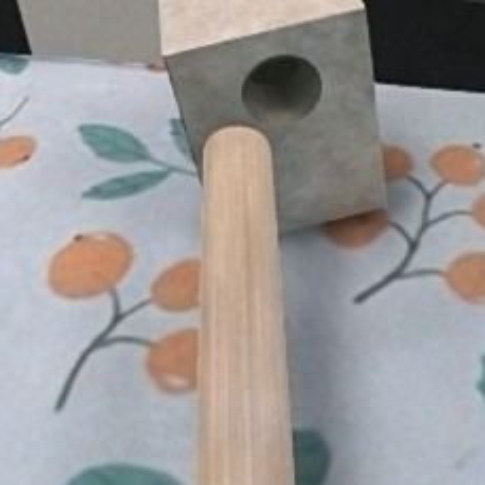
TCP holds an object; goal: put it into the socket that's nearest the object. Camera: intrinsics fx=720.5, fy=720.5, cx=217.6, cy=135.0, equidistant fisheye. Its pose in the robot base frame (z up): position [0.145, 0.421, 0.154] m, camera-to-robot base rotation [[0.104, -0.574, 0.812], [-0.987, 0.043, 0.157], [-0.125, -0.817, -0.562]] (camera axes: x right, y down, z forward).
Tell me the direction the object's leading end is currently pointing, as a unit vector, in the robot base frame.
[0.99, 0.10, 0.06]
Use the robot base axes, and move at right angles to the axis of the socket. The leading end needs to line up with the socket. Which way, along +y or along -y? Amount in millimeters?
-y, 14.6 mm
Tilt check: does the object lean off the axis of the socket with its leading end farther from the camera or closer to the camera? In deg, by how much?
closer, 3 degrees
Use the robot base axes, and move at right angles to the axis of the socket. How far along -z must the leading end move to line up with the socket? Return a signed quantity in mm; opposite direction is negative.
-5.3
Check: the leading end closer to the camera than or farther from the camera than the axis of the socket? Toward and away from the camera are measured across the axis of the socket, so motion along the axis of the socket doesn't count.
farther
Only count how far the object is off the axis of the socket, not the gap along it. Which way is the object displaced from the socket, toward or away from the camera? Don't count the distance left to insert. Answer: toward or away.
away
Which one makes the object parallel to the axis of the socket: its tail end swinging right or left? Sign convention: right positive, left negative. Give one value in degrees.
7
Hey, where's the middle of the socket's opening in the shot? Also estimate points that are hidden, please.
[282, 91]
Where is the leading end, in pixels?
[237, 150]
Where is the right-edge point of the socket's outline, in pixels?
[321, 80]
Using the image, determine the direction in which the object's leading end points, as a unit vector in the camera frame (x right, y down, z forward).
[0.00, -0.62, 0.79]
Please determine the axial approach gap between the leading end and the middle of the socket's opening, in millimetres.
16.4 mm
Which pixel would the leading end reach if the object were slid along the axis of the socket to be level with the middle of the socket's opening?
[229, 116]
